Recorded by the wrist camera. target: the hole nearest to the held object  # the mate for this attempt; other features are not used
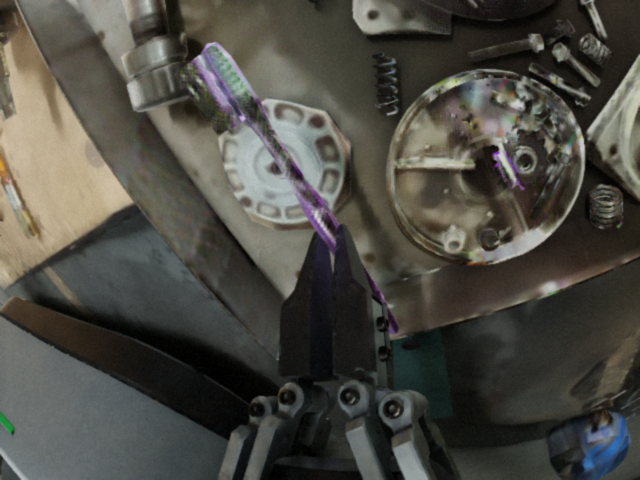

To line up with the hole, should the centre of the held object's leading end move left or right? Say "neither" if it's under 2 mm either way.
right
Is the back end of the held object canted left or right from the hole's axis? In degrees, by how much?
left, 7 degrees
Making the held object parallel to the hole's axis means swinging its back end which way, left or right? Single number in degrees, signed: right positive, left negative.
7
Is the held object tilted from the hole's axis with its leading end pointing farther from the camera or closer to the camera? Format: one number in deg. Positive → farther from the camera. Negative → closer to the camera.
7
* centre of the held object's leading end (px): (394, 332)
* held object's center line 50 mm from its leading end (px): (362, 283)
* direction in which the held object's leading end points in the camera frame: [0.47, 0.68, 0.56]
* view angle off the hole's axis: 37 degrees
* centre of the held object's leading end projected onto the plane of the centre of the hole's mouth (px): (399, 347)
